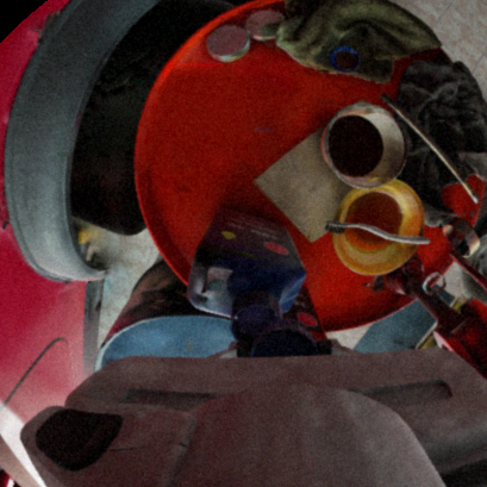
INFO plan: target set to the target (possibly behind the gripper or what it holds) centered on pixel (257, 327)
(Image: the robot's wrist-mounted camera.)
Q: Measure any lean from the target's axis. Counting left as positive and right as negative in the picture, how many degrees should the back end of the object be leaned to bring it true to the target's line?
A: -4°
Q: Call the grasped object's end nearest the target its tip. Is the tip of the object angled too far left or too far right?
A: Too far right
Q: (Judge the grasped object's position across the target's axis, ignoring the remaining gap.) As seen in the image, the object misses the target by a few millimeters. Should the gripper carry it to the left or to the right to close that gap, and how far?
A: To the left, 18 mm
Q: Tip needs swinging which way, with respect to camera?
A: Toward the camera.
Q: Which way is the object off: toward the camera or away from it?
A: Away from the camera, 8 mm.
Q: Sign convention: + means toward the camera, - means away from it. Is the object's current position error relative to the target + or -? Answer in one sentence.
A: The error is -.
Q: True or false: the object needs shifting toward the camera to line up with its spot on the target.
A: True
